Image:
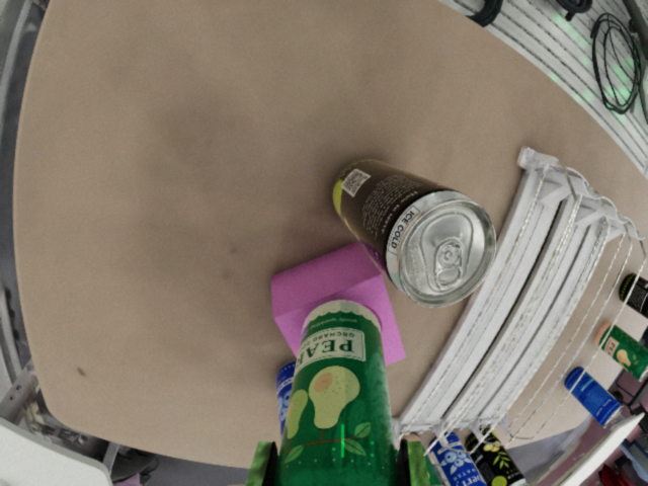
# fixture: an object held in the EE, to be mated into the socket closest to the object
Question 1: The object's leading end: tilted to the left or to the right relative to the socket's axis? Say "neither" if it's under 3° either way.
Right

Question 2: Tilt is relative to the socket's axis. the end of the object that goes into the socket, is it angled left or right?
right

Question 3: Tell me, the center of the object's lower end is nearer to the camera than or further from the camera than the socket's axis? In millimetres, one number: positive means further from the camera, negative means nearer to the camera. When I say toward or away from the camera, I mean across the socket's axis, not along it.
-18

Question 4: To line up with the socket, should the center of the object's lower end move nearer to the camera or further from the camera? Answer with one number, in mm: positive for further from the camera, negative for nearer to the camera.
+18

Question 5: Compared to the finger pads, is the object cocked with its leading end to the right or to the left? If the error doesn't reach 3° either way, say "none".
none

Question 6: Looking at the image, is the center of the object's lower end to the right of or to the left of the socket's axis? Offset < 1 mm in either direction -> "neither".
Left

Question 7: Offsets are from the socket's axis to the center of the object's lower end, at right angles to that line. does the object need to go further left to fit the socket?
no

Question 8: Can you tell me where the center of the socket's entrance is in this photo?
[347, 334]

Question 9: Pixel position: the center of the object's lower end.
[341, 327]

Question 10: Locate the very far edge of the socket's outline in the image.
[356, 359]

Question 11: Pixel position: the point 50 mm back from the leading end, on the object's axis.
[340, 381]

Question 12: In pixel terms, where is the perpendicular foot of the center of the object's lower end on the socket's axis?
[351, 344]

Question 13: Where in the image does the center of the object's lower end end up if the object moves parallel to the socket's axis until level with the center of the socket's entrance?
[337, 317]

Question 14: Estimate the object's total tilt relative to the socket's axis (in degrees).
14°
